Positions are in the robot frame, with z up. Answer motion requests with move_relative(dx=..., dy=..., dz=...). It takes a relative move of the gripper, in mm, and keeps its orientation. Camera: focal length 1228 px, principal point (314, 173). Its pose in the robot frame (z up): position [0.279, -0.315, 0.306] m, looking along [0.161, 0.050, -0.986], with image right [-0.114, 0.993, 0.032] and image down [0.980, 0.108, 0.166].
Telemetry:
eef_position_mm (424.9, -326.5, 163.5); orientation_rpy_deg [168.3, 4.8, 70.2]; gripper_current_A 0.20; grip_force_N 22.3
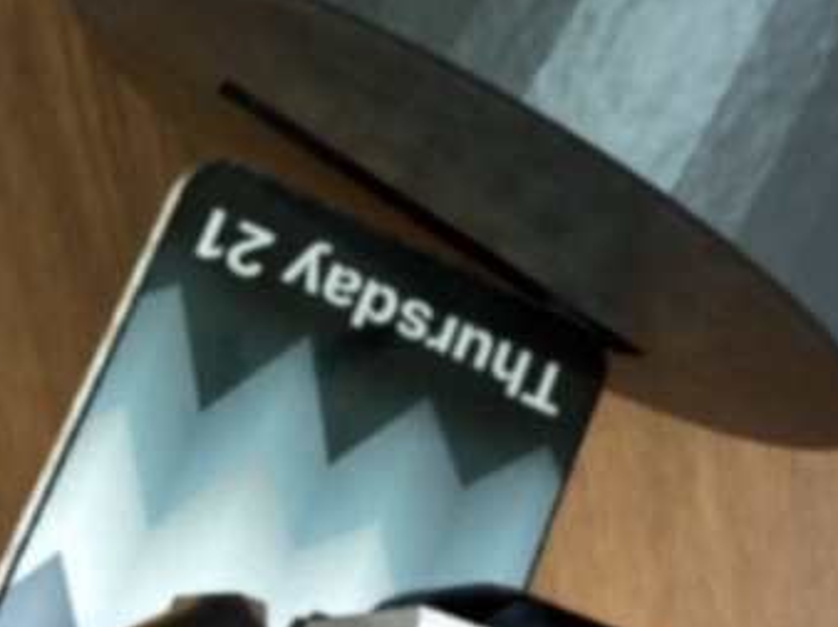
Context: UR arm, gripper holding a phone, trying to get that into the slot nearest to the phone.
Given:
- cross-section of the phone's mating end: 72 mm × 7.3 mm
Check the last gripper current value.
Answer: 0.20 A
